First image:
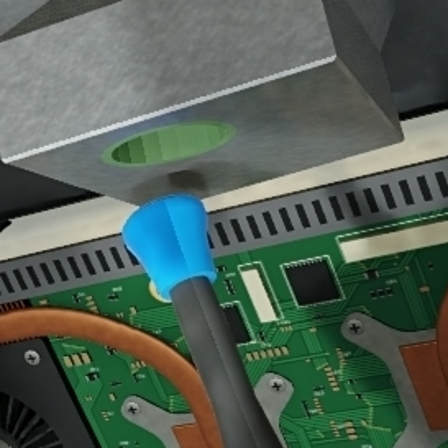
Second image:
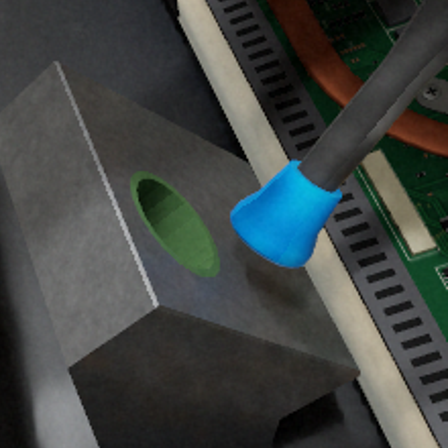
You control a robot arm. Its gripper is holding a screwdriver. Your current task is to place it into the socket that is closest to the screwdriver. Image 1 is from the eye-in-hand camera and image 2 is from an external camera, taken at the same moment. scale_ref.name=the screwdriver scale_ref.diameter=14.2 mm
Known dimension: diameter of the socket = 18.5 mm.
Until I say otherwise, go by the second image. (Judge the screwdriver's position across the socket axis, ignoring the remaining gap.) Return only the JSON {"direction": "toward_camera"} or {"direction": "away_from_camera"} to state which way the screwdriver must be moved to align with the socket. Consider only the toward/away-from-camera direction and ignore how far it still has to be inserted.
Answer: {"direction": "toward_camera"}

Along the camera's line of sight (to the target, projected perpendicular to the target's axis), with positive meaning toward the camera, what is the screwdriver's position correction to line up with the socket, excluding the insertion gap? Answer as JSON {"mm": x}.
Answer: {"mm": 4.4}

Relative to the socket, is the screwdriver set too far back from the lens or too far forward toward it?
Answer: Too far back from the lens, 4.4 mm.

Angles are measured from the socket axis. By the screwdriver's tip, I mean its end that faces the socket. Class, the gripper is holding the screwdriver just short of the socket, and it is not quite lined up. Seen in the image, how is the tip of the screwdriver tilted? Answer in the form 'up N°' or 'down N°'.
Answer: down 15°

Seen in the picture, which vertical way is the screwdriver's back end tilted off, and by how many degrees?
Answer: Up, 15°

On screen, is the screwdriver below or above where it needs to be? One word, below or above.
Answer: below
